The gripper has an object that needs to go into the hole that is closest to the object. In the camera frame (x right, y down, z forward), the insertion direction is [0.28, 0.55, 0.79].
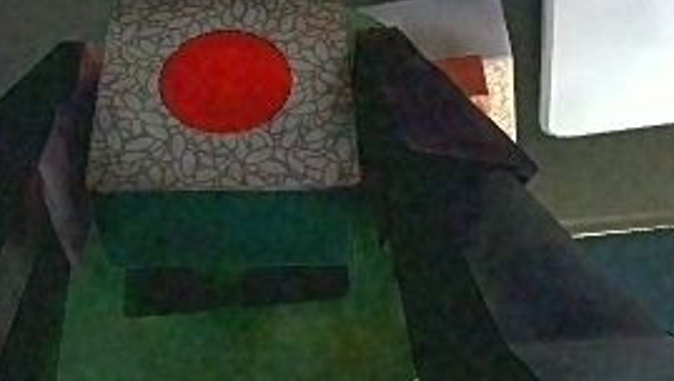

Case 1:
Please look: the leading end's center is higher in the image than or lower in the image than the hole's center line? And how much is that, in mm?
0.7 mm higher

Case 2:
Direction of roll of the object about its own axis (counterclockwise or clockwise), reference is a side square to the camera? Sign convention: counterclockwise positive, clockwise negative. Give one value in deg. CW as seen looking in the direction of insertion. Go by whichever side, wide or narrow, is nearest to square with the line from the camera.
-4

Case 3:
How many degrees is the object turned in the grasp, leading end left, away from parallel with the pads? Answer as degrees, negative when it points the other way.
0

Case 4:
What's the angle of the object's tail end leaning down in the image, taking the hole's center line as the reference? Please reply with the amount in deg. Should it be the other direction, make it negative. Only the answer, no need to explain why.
-10

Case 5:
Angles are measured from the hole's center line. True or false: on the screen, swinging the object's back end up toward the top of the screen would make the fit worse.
True

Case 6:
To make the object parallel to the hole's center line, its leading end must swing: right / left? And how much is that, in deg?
14 degrees right

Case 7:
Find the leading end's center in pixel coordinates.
(230, 162)

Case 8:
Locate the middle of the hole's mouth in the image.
(232, 195)

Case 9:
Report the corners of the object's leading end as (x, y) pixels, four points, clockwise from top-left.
(127, 75), (337, 72), (355, 266), (103, 269)

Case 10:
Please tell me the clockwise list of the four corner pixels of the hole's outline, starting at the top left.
(135, 112), (332, 82), (349, 296), (122, 319)

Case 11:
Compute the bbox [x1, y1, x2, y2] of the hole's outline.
[122, 82, 349, 319]

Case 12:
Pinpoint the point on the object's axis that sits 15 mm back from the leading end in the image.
(227, 103)

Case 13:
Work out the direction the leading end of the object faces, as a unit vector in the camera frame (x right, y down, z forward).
[0.03, 0.71, 0.71]

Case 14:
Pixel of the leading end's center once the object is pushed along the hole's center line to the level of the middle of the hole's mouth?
(250, 189)

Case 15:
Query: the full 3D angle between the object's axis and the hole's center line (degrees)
18
